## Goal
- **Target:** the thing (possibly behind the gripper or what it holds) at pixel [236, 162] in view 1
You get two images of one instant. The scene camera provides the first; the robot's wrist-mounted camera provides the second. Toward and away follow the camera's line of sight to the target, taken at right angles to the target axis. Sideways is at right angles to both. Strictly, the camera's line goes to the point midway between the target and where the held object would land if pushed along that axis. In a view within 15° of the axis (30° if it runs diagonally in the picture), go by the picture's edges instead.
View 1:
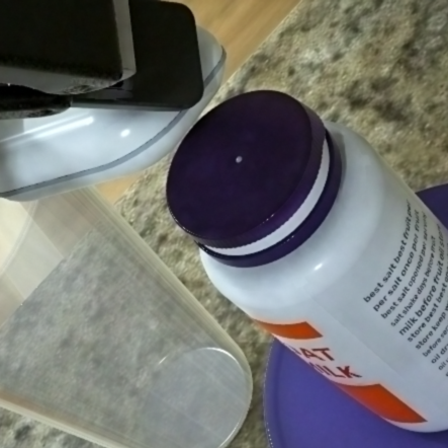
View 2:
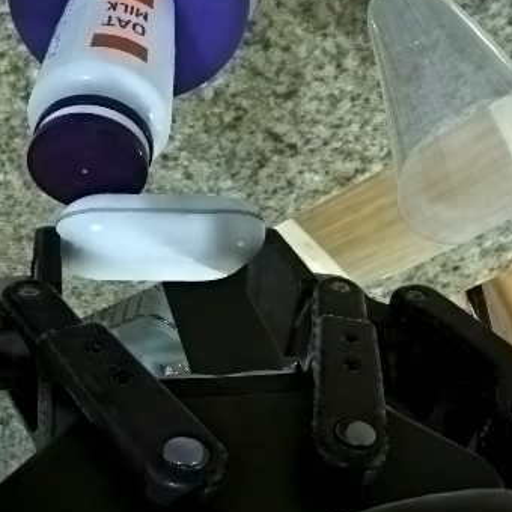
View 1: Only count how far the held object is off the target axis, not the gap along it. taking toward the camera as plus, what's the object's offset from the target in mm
-18 mm
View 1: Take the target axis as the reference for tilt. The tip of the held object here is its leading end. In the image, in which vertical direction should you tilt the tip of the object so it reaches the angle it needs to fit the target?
Up
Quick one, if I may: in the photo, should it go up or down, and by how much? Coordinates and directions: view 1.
Up, 14 mm
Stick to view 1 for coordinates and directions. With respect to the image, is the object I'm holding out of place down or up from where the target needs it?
down
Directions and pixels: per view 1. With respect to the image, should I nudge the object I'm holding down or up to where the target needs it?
up
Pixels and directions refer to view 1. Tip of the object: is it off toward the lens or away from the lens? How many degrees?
Toward the lens, 22°
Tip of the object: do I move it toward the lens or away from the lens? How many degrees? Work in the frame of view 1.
Away from the lens, 22°
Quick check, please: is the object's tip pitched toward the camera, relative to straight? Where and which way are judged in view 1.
Yes
